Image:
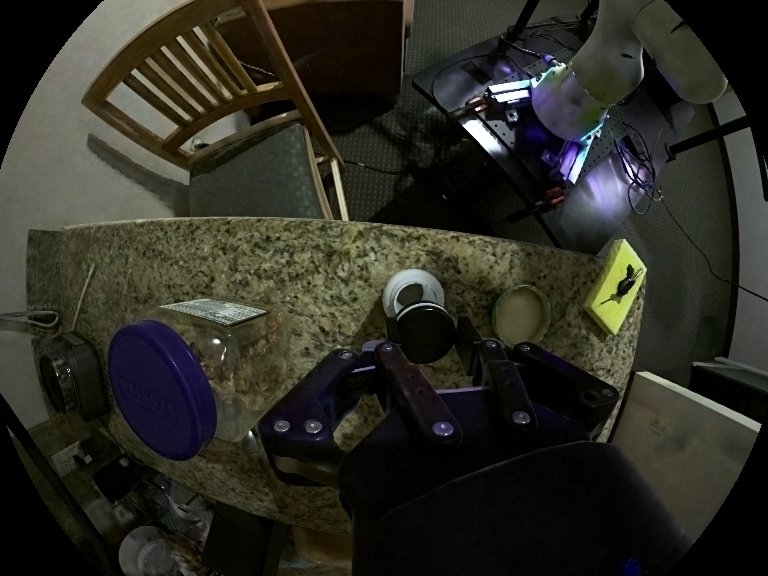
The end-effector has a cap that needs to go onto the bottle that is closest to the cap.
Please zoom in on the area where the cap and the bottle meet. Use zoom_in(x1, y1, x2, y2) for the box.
zoom_in(360, 240, 500, 380)
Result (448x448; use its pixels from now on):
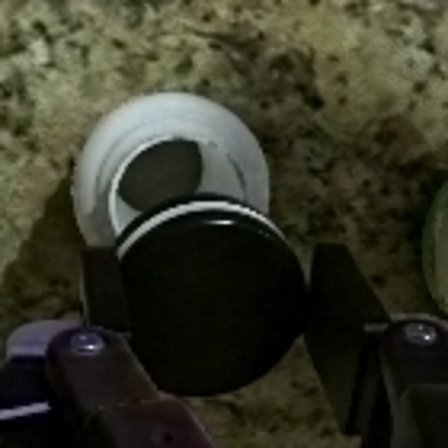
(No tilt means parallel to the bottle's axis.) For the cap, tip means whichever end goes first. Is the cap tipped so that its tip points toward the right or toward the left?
Its tip points toward the left.
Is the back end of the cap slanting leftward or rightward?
It slants rightward.
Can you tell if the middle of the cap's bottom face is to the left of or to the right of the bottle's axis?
Right
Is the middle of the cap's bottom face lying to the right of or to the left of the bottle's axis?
Right
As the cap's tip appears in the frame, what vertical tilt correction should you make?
Tip tilted down
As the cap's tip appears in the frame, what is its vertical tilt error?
Tip tilted up
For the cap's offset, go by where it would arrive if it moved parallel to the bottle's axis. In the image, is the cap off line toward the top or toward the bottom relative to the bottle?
Toward the bottom
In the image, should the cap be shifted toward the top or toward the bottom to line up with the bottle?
Toward the top
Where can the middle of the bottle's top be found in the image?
(179, 203)
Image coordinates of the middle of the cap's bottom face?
(196, 283)
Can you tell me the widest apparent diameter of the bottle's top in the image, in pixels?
140 px
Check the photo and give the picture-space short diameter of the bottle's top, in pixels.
137 px
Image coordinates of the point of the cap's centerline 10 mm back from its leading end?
(205, 304)
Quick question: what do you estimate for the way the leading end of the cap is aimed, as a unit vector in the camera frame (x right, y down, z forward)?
[-0.06, -0.29, 0.96]
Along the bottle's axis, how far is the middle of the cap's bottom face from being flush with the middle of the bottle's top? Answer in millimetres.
Can't tell exactly from nearly end-on: probably 15 to 36 mm. A look from the side would help.
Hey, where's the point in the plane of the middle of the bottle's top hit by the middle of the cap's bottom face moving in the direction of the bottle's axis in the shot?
(188, 265)
